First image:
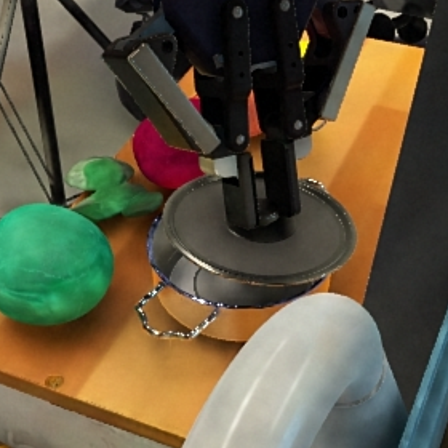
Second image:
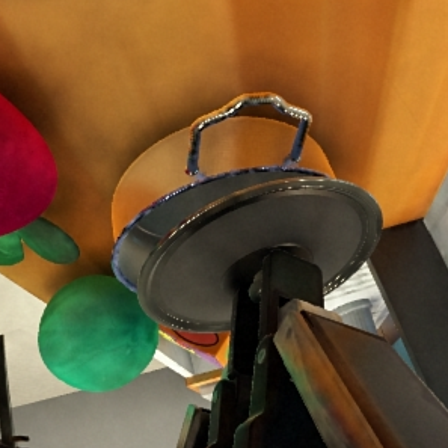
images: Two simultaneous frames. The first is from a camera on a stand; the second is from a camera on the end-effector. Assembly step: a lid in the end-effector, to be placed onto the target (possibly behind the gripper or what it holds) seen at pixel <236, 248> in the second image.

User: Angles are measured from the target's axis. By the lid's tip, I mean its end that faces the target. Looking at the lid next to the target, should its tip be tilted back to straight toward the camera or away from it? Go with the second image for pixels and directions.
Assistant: Its tip should be tilted back toward the camera.
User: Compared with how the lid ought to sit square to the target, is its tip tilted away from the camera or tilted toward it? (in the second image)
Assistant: Away from the camera
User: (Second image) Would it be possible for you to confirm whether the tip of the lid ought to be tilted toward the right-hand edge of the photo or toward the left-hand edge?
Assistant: It ought to be tilted toward the right-hand edge.
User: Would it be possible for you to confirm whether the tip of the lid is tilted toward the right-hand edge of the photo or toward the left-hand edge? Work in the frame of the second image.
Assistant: It is tilted toward the left-hand edge.
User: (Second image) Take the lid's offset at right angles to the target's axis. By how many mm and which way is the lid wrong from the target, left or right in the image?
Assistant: 9 mm right
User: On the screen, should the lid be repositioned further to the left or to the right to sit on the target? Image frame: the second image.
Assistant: It should be repositioned further to the left.
